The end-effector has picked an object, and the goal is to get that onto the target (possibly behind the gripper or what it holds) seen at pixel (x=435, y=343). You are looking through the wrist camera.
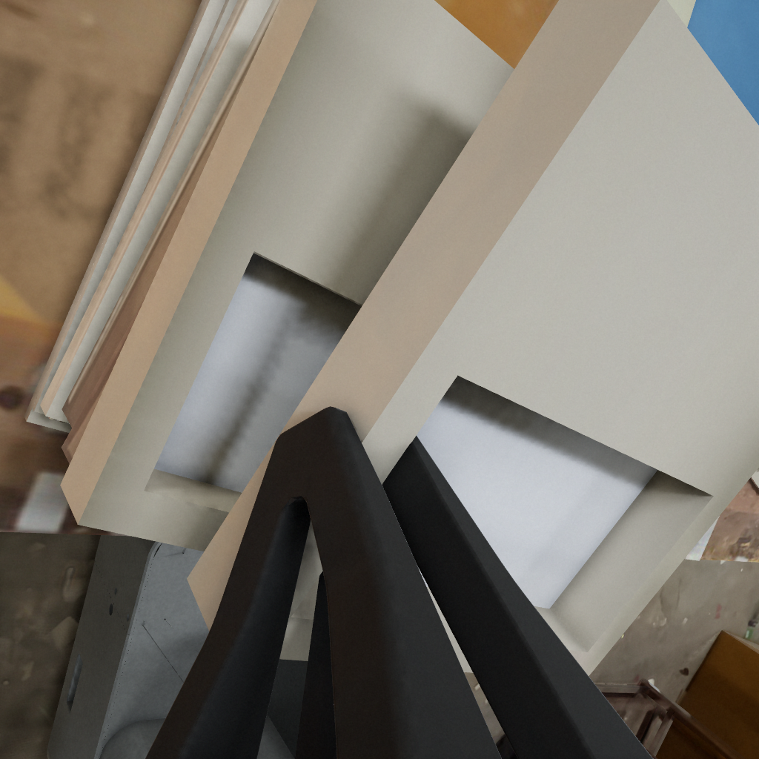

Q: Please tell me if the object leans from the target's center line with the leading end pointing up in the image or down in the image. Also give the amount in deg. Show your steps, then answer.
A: Leading end at (552, 402)
10 mm back along its center line: (582, 427)
If it were straight, that would be at (585, 417)
The difference has a component of 10.0 px down in the image
At about 4.77 px/mm, that's 10.0 / 4.77 = 2.1 mm
Its back end leans asin(2.1 / 10) = 12° that way, so its leading end points up in the image
Final answer: Up, 12 deg
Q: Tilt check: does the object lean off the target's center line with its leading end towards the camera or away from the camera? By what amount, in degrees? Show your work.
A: Leading end at (552, 402)
10 mm back along its center line: (582, 427)
If it were straight, that would be at (585, 417)
The difference has a component of 2.6 px away from the camera
At about 3.12 px/mm, that's 2.6 / 3.12 = 0.8 mm
Its back end leans asin(0.8 / 10) = 5° that way, so its leading end points towards the camera
Final answer: Towards, 5 deg
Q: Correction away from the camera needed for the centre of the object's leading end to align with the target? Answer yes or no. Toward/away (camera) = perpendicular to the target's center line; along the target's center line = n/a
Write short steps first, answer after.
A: Leading end at (552, 402), target at (435, 343)
Gap along the axis ≈ 23.1 mm
Pushed straight on, it lands at (487, 372)
Its miss has a component of 58.9 px away from the camera
Scale that way ≈ 3.2 px/mm
Offset = 58.9 / 3.2 = 18.4 mm
Final answer: No
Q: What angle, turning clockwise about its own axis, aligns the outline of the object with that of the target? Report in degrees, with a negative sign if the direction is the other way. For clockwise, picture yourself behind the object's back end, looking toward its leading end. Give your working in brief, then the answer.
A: Across its leading end, its midline runs from (402, 609) to (727, 162)
Matched to the target, that would run from (404, 610) to (726, 160)
So it's rolled about 1° clockwise
Final answer: -1
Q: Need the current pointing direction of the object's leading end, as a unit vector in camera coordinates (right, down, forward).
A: [-0.47, -0.50, 0.72]
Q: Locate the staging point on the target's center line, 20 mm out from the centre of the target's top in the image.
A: (490, 368)
